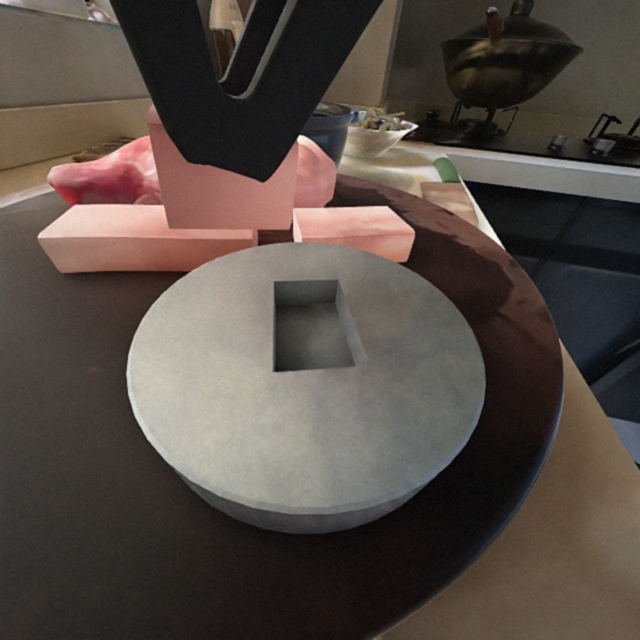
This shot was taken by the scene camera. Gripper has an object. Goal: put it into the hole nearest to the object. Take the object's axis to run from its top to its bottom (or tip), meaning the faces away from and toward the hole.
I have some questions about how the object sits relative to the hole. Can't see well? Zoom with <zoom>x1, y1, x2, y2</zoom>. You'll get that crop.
<zoom>90, 140, 470, 520</zoom>
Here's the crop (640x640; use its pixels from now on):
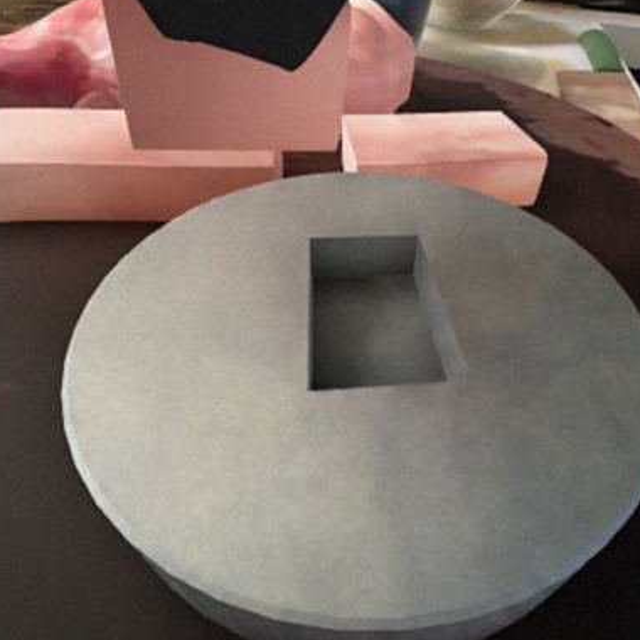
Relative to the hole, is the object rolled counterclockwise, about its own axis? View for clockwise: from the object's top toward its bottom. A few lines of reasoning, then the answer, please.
Across its bottom, its midline runs from (136, 99) to (303, 106)
Matched to the hole, that would run from (138, 92) to (305, 113)
So it's rolled about 13° counterclockwise
Answer: yes
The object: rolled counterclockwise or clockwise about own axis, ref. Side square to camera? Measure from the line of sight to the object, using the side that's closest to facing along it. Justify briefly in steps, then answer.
Across its bottom, its midline runs from (136, 99) to (303, 106)
Square to the camera, that would run from (136, 96) to (304, 109)
So it's rolled about 6° counterclockwise
Answer: counterclockwise
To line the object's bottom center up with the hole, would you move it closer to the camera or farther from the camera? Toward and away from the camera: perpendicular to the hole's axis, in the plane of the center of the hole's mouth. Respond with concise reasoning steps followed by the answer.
Bottom at (225, 103), hole at (375, 298)
Gap along the axis ≈ 29.7 mm
Pushed straight in, it lands at (252, 255)
Its miss has a component of 49.7 px farther from the camera
Scale that way ≈ 3.29 px/mm
Offset = 49.7 / 3.29 = 15.1 mm
Answer: closer
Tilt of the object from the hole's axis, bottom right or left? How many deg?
7° left
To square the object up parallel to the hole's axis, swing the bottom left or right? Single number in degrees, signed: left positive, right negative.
-7
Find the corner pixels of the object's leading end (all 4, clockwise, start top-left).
(136, 59), (279, 70), (335, 158), (135, 158)
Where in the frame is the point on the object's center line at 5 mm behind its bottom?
(223, 69)
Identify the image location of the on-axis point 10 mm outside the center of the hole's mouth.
(378, 255)
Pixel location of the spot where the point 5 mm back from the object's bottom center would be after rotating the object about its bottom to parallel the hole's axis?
(219, 68)
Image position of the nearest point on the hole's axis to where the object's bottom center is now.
(385, 143)
